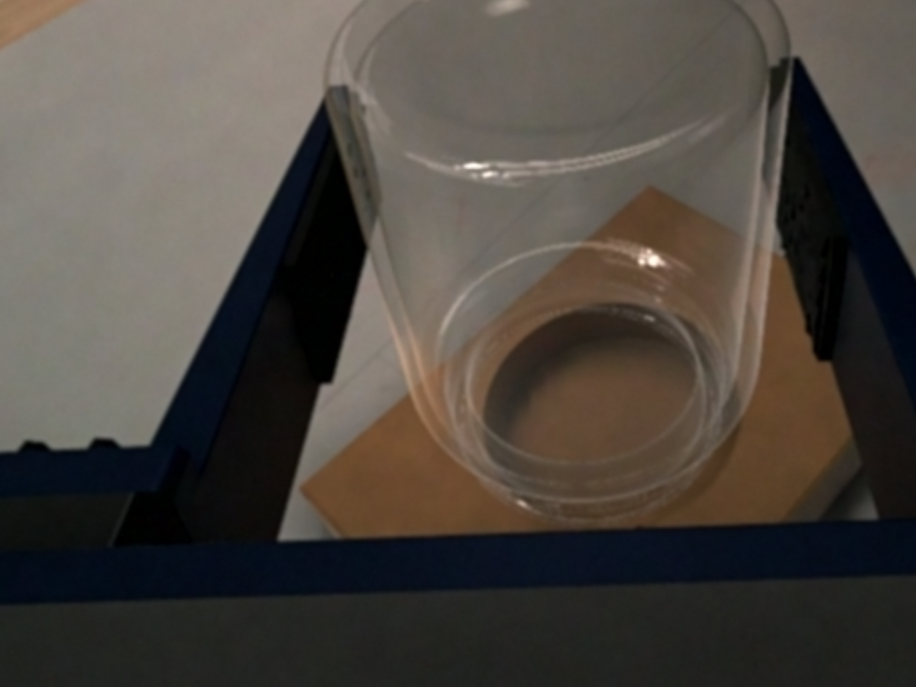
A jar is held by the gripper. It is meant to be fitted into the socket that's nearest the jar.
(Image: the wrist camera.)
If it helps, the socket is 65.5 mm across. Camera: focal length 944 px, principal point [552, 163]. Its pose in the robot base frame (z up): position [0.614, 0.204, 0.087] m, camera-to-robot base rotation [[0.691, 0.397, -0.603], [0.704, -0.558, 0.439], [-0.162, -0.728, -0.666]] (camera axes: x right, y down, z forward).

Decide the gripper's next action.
Swing the jar's upper end 5 deg left, pivoting on its leading end. Shift the jar 0.0052 m right and 0.0116 m away from the camera. Then guide it straight in.

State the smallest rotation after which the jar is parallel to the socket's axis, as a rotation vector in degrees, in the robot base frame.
[5, -2, 0]

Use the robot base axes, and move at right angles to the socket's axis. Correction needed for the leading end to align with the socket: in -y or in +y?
+y

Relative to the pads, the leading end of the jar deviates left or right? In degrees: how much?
0 deg

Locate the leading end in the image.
[586, 404]

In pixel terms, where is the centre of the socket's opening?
[609, 405]

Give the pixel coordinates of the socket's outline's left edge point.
[483, 434]

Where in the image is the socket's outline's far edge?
[585, 306]

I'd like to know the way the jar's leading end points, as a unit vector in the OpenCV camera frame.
[0.07, 0.76, 0.65]

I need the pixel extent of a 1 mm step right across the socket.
3.9

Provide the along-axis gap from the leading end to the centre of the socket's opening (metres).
0.0197

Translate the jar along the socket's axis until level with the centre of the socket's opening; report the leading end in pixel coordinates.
[598, 449]

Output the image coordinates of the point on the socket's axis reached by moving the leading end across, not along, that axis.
[599, 359]
